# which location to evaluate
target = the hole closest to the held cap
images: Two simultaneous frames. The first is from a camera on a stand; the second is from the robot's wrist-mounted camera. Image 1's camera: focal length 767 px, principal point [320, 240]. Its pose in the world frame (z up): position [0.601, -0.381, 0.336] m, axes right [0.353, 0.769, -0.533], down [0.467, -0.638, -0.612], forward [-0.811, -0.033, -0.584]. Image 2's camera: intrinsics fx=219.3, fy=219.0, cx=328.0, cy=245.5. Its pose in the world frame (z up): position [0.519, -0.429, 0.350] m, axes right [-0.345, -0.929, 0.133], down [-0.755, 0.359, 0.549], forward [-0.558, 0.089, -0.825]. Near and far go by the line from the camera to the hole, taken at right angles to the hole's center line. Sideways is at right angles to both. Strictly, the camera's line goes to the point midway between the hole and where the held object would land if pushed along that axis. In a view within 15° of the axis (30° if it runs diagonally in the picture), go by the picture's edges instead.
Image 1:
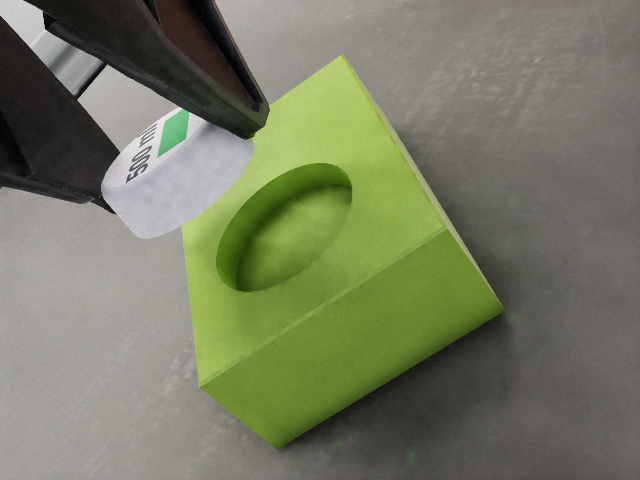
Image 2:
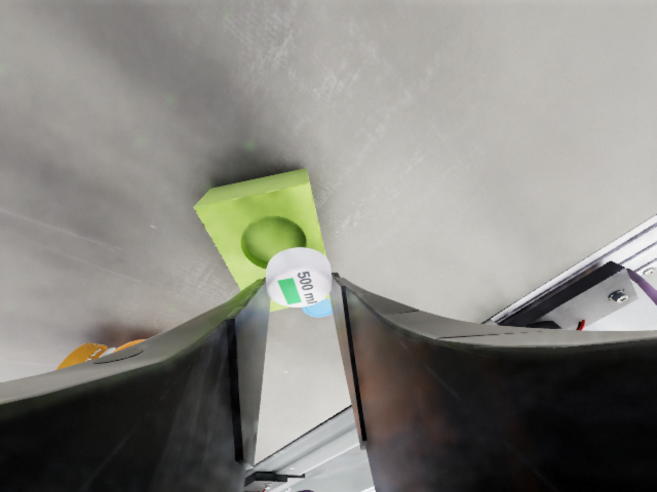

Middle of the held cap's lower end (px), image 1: [193, 185]
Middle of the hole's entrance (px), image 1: [281, 224]
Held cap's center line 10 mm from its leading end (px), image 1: [163, 150]
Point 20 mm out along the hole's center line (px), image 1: [226, 162]
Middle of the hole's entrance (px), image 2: [274, 245]
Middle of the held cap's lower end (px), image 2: [299, 270]
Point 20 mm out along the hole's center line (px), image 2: [271, 268]
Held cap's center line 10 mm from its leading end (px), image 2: [299, 286]
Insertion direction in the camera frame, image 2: [-0.13, -0.55, 0.83]
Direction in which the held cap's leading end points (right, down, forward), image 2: [-0.13, -0.66, 0.74]
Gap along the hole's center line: 16 mm
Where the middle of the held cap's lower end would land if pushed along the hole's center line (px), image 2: [298, 253]
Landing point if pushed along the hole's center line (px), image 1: [235, 229]
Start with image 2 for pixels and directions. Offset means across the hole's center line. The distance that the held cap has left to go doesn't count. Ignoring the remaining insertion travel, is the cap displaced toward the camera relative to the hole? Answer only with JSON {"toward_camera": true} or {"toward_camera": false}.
{"toward_camera": false}
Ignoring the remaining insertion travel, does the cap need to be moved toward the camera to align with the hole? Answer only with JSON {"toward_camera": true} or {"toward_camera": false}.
{"toward_camera": true}
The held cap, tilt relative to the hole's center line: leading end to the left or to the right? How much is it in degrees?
Left, 1 deg
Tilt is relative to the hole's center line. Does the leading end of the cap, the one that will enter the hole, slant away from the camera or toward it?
toward
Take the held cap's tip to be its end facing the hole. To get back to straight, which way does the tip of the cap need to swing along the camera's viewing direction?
Away from the camera
